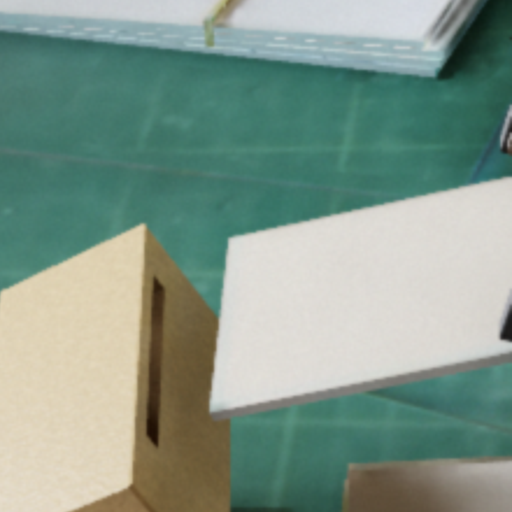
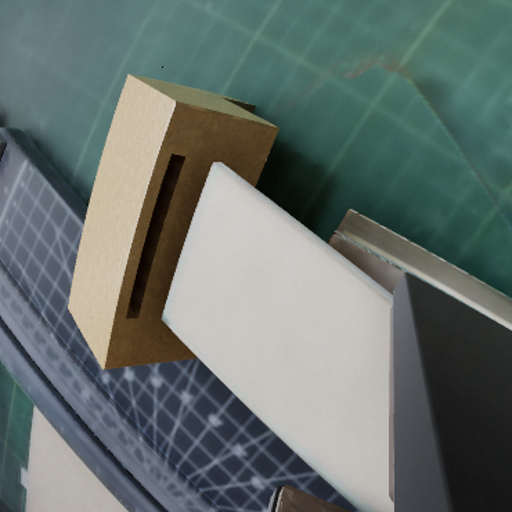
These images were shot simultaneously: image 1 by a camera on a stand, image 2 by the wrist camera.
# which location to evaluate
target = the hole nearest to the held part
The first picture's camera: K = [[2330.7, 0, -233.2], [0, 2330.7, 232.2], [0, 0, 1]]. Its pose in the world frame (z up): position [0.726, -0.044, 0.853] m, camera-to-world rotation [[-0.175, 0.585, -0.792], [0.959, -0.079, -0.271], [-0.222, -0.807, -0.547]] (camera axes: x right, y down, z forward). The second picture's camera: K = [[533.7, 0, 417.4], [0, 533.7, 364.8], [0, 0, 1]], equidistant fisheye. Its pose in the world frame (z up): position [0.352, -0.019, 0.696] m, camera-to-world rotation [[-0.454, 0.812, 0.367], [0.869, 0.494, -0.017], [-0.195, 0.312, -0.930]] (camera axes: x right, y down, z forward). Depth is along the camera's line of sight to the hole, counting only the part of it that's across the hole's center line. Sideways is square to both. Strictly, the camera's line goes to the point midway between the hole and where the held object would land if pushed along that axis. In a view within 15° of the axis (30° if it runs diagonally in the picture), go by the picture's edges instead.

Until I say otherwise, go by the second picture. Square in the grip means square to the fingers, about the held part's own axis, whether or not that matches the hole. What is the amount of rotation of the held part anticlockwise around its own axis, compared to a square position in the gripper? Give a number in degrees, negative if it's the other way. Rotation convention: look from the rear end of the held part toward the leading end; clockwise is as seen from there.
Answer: 7
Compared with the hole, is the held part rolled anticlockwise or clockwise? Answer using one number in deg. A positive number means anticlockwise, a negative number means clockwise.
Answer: 5
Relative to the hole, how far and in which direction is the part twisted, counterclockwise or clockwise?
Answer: It's twisted 5° counterclockwise.
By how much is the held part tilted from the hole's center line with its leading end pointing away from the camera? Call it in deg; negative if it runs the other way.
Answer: -12
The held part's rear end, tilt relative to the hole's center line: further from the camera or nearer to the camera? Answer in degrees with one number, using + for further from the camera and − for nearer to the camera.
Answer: 12
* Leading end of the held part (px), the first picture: [218, 327]
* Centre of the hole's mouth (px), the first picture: [155, 358]
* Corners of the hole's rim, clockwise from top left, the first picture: [153, 273], [164, 288], [158, 448], [145, 433]
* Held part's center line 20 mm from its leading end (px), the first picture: [328, 304]
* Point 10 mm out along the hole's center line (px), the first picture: [204, 336]
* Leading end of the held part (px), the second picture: [185, 244]
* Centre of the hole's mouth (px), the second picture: [151, 241]
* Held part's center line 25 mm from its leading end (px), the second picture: [254, 307]
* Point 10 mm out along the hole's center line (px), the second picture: [168, 259]
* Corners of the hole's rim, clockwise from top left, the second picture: [171, 153], [186, 156], [138, 317], [125, 318]
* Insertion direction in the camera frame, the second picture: [-0.71, -0.58, 0.40]
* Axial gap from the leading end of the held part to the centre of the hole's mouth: 11 mm
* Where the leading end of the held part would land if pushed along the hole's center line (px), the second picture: [165, 224]
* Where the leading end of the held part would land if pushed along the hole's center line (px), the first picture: [164, 351]
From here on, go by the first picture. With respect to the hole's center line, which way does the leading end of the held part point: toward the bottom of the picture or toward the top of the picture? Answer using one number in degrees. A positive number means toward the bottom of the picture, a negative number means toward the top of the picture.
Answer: -12
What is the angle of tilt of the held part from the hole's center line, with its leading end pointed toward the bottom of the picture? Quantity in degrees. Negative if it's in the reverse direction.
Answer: -12
